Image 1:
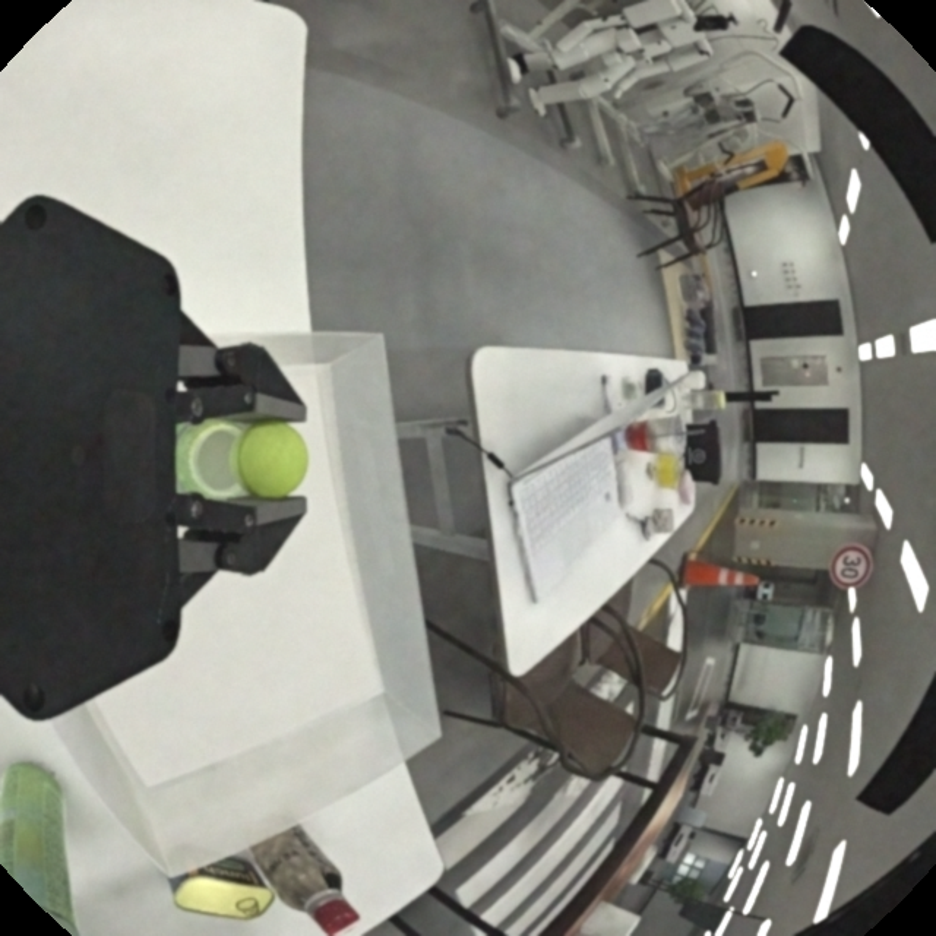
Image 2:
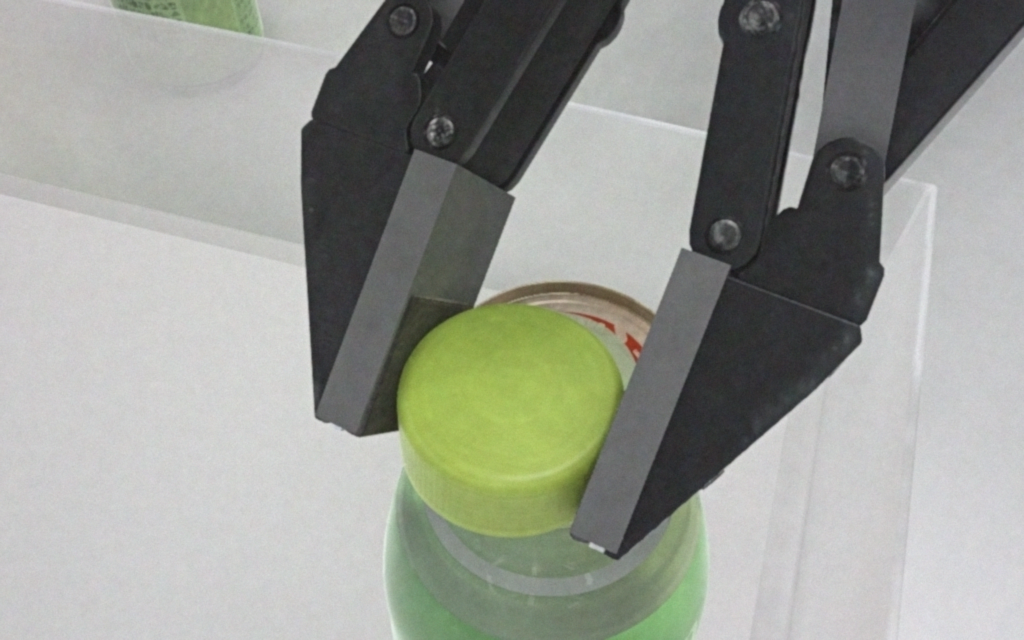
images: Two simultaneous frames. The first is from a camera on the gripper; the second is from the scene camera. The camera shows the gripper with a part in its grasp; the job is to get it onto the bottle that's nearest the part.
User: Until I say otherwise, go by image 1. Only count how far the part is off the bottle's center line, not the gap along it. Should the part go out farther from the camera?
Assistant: No

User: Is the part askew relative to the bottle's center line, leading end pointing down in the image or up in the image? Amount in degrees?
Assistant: down, 1°

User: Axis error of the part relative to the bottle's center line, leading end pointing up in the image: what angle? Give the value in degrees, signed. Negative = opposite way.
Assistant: -1

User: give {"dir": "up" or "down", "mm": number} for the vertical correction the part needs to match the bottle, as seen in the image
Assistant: {"dir": "down", "mm": 1}

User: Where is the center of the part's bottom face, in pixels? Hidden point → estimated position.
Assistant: (265, 459)

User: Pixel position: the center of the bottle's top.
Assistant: (228, 460)

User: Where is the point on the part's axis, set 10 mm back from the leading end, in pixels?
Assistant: (273, 459)

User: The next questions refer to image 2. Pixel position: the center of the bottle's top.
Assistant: (552, 378)

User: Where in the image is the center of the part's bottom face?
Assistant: (510, 437)

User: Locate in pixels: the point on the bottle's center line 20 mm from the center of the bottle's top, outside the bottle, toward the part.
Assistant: (555, 291)

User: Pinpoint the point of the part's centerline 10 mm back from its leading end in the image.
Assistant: (511, 396)

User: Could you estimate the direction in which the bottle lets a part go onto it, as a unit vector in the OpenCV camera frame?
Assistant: [0.00, 0.62, 0.78]

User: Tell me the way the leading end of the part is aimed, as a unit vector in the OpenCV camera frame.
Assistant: [-0.01, 0.62, 0.79]

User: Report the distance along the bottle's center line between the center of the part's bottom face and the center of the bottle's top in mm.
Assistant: 5 mm

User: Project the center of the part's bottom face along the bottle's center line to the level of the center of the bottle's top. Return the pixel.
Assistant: (510, 455)

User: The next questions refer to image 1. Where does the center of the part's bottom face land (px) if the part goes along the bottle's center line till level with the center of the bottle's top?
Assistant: (261, 459)
